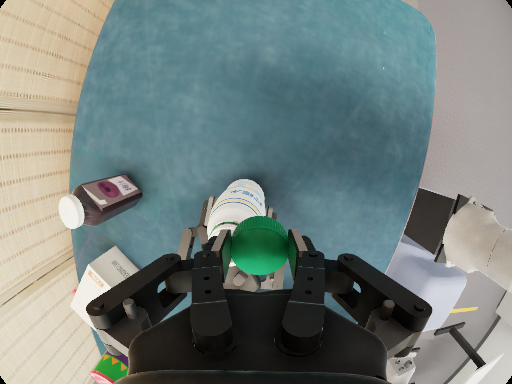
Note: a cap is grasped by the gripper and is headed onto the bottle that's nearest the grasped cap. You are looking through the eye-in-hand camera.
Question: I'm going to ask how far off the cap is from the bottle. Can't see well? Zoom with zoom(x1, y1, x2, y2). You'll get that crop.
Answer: zoom(200, 140, 360, 300)
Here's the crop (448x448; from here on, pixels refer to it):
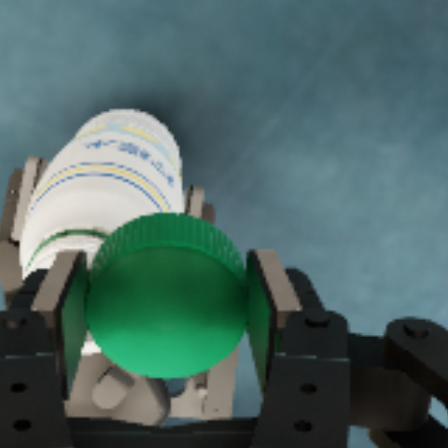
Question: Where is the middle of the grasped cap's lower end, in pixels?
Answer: [167, 282]
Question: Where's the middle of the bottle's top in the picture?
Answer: [76, 306]
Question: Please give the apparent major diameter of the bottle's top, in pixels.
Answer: 116 px
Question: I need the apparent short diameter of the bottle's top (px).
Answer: 101 px
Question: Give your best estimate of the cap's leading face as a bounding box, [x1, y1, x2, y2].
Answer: [89, 211, 245, 344]
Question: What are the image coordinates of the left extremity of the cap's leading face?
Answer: [90, 268]
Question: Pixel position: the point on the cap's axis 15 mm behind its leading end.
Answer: [167, 313]
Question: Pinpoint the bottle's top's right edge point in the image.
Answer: [134, 317]
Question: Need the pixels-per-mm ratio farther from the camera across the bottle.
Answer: 3.0
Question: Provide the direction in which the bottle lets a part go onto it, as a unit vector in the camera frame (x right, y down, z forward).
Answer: [0.03, -0.20, 0.98]
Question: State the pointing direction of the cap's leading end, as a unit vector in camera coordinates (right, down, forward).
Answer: [0.02, -0.31, 0.95]
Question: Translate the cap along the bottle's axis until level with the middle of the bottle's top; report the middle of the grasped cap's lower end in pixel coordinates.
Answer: [167, 266]
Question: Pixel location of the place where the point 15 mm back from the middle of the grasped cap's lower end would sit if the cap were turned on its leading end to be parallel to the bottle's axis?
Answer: [166, 307]
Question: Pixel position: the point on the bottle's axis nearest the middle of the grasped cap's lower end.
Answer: [70, 323]
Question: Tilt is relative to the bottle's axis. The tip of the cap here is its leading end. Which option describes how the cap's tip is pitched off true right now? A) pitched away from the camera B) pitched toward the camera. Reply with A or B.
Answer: B
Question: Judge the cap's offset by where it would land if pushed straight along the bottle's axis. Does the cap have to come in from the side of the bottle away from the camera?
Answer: No
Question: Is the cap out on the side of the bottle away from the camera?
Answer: No
